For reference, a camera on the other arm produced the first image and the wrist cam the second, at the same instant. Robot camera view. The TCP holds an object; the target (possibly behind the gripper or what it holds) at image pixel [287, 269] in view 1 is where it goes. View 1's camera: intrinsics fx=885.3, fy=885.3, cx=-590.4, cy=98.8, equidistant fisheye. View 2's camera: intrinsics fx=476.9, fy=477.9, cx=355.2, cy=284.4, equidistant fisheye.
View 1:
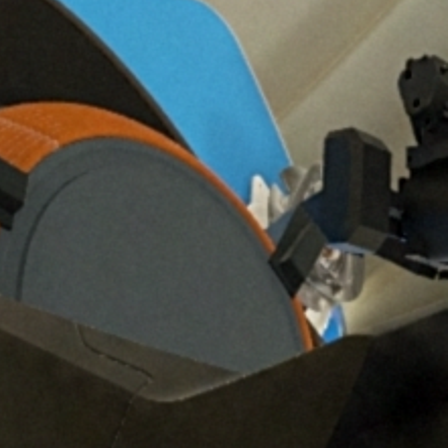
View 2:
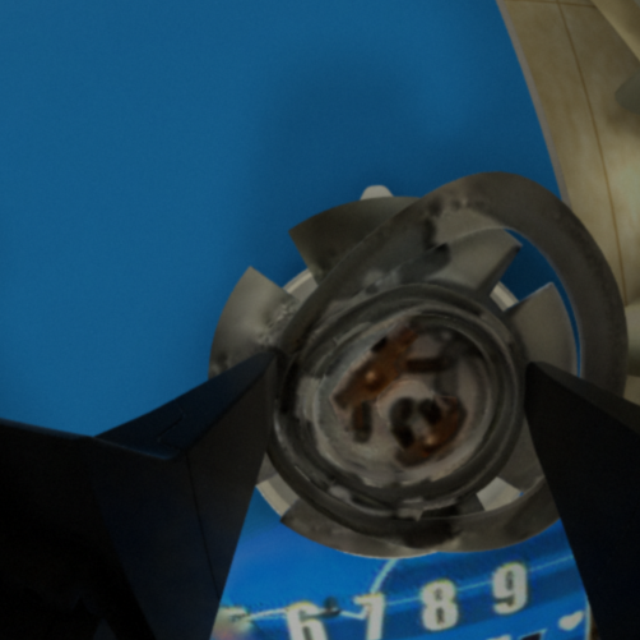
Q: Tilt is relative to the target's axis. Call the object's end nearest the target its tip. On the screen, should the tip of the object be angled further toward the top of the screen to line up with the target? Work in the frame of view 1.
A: No
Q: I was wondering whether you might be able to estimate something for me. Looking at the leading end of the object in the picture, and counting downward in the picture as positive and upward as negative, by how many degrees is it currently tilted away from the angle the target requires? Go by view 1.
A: -7°
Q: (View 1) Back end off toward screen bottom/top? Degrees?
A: Toward screen bottom, 7°
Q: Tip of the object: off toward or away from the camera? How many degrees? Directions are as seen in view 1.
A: Away, 3°
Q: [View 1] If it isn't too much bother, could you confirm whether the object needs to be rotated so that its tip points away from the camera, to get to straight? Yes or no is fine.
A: No
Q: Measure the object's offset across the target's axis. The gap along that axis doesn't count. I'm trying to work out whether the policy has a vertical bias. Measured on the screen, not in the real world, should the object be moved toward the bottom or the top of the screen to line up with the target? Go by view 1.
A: Bottom
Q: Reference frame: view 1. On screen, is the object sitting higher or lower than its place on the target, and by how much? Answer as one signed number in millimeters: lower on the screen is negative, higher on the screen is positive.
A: +9 mm
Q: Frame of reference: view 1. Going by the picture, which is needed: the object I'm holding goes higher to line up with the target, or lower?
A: lower
